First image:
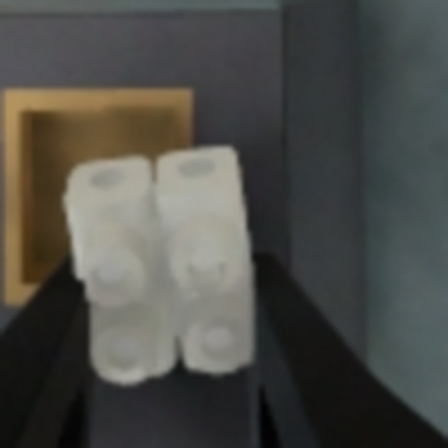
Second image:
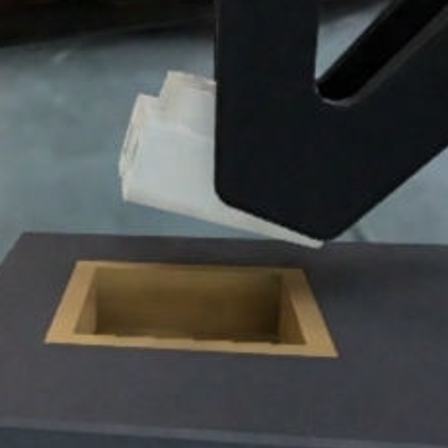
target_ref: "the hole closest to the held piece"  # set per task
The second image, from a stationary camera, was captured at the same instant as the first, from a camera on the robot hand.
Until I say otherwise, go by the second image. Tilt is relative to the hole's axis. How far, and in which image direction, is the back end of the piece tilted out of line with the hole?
15.0° to the right

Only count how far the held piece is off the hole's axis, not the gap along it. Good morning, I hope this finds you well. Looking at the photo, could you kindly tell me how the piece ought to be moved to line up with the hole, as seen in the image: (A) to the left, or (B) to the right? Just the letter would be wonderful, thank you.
A

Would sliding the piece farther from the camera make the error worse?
Yes

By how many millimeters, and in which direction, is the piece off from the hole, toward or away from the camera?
10.1 mm away from the camera
